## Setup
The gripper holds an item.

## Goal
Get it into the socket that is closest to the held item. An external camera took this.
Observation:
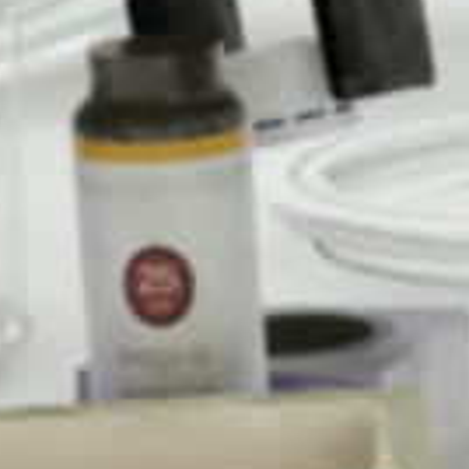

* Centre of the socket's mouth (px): (289, 334)
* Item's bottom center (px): (292, 138)
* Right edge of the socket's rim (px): (375, 328)
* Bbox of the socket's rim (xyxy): [203, 314, 374, 355]
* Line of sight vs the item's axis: 86°
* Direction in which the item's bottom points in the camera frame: [0.21, 0.97, 0.11]
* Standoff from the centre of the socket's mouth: 29 mm
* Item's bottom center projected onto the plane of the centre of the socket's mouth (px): (304, 331)
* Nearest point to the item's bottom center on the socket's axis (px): (276, 141)
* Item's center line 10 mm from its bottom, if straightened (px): (287, 70)
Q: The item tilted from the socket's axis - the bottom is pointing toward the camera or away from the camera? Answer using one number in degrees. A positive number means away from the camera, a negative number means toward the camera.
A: -7
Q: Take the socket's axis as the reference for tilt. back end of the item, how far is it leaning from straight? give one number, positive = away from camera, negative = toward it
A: +7°
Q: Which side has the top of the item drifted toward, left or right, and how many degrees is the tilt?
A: Left, 8°
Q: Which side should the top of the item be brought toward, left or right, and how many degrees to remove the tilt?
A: Right, 8°
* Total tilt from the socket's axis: 11°
